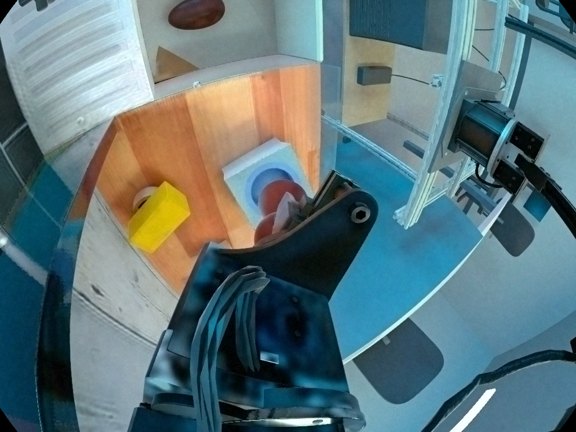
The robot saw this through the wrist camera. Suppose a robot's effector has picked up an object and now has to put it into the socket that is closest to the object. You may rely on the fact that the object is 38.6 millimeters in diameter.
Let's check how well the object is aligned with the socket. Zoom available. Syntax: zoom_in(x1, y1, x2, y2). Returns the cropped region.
zoom_in(220, 140, 320, 240)
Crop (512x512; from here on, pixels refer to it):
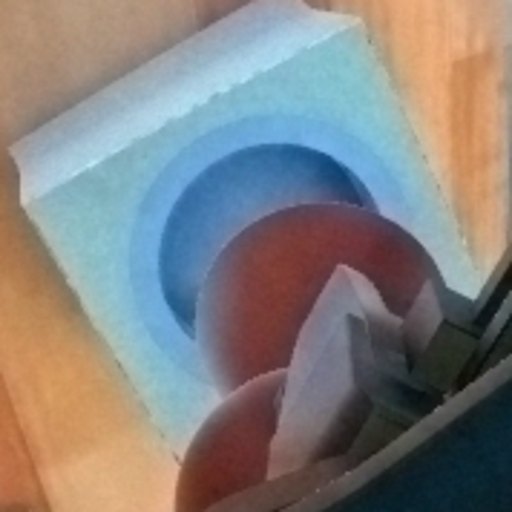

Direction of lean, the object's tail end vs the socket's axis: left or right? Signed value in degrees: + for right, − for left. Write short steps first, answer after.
Leading end at [324, 324]
10 mm back along its center line: [323, 348]
If it were straight, that would be at [341, 343]
The difference has a component of 17.6 px left
At about 6.81 px/mm, that's 17.6 / 6.81 = 2.6 mm
Its tail end leans asin(2.6 / 10) = 15° that way, so its leading end points right
Final answer: -15

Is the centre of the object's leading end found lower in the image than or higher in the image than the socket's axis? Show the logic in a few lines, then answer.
Leading end at [324, 324], socket at [274, 258]
Gap along the axis ≈ 34.7 mm
Pushed straight in, it lands at [276, 268]
Its miss has a component of 9.5 px down in the image
Scale that way ≈ 5.49 px/mm
Offset = 9.5 / 5.49 = 1.7 mm
Final answer: Lower

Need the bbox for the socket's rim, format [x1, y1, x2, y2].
[158, 143, 386, 369]

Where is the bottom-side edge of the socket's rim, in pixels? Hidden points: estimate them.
[277, 369]

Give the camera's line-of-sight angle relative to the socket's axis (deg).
18°

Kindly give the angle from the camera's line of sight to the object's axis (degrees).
21°

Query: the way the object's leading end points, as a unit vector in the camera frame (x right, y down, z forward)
[0.00, -0.40, 0.91]

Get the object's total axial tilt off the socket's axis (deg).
15°

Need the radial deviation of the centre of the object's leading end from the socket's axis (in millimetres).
1.7 mm
